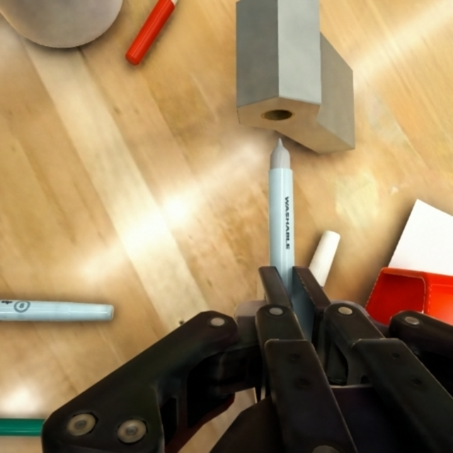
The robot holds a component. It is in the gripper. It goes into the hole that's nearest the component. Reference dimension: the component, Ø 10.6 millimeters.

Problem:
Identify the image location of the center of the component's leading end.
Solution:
(279, 138)

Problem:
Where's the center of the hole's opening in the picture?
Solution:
(277, 115)

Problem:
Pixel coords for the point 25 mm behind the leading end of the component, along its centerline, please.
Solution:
(280, 194)

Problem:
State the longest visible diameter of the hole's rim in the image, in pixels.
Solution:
29 px

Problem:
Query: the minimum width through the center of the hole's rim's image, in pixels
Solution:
10 px

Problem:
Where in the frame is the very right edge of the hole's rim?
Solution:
(292, 114)

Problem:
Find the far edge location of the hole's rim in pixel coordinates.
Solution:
(277, 120)

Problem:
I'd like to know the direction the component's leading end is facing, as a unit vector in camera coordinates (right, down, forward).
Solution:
[0.00, -0.99, 0.13]

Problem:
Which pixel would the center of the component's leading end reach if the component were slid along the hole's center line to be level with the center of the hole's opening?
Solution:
(279, 118)

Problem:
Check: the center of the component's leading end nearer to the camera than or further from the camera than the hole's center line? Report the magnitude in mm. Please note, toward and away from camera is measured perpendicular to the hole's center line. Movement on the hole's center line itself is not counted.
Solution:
further, 4.1 mm

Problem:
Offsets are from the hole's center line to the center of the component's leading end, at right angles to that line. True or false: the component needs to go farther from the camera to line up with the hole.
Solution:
False

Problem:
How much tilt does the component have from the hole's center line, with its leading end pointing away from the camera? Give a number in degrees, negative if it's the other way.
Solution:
+2

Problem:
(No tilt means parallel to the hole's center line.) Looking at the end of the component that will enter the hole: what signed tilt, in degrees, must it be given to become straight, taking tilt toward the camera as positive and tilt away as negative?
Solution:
2°
